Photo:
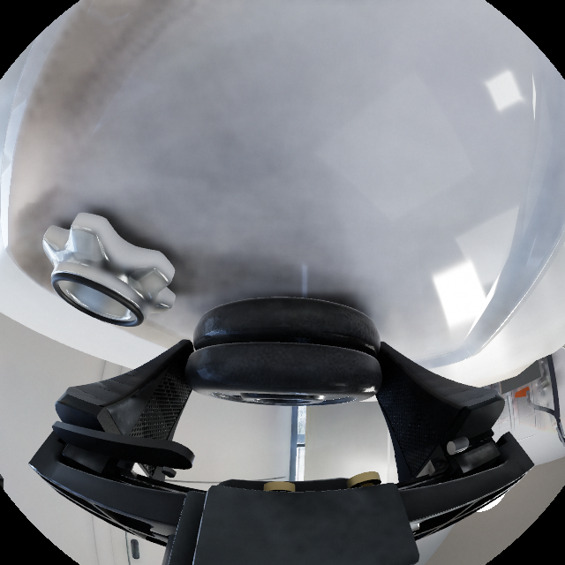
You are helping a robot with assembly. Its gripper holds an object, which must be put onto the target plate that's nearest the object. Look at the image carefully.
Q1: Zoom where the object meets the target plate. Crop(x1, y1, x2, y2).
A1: crop(190, 160, 510, 480)
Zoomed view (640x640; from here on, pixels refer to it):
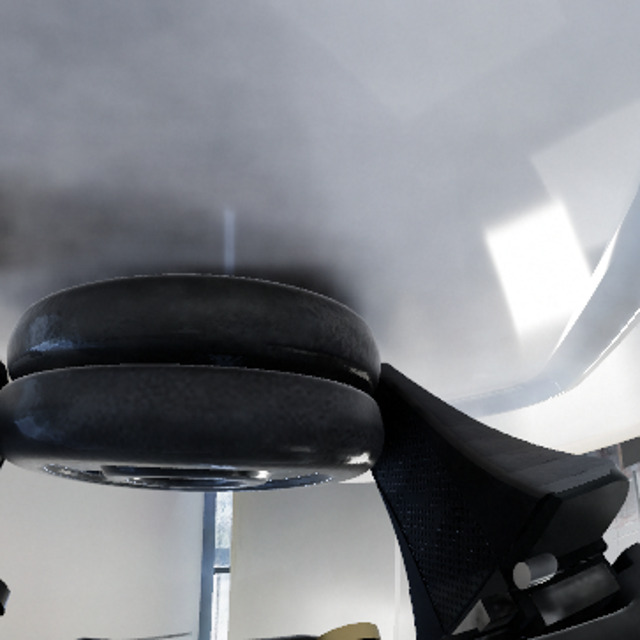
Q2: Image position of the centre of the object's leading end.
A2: (187, 419)
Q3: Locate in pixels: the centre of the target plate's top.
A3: (189, 408)
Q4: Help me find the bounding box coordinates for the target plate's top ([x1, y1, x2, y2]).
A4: [11, 353, 370, 435]
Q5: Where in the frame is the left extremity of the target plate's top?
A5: (19, 394)
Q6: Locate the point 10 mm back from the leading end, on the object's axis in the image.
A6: (186, 458)
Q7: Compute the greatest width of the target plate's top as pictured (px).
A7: 359 px
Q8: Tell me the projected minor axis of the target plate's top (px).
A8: 81 px
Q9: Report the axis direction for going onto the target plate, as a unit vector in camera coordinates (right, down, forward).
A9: [0.05, -0.85, 0.52]
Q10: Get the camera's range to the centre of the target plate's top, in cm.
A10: 12.2 cm
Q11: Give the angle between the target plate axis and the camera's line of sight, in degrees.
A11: 78°
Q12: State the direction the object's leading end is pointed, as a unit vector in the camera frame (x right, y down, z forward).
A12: [0.04, -0.84, 0.54]
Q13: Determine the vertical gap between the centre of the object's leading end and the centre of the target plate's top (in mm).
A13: 3 mm
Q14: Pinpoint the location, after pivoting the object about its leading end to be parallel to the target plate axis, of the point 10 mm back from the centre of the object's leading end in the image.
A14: (185, 458)
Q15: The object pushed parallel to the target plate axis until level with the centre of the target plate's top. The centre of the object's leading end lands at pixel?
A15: (188, 408)
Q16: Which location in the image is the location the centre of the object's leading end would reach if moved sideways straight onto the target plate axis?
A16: (189, 419)
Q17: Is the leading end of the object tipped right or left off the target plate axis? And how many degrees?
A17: 0°
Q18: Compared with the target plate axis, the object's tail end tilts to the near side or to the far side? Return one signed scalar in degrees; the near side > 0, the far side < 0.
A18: +1
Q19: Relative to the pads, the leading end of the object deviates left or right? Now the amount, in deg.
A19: Right, 2°
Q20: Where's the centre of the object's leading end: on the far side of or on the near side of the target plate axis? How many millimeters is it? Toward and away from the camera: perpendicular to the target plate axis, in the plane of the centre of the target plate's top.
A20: Unclear from this view: probably between 3 mm to the near side and 7 mm to the far side. A closer look or another angle would help.
